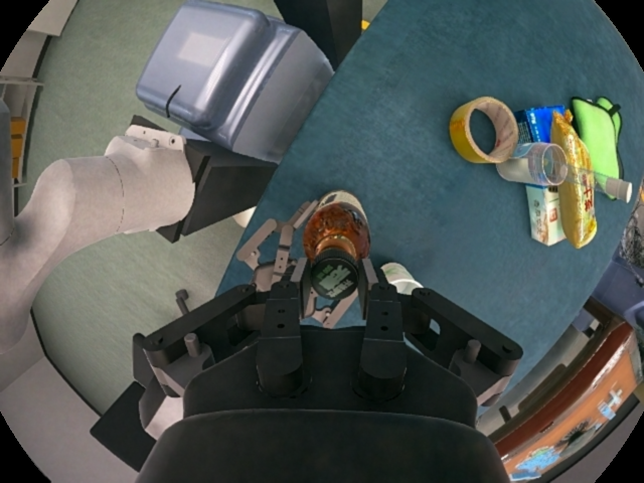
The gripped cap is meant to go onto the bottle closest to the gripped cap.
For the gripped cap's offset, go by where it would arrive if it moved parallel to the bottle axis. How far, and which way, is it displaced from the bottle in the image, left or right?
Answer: 1.7 mm right
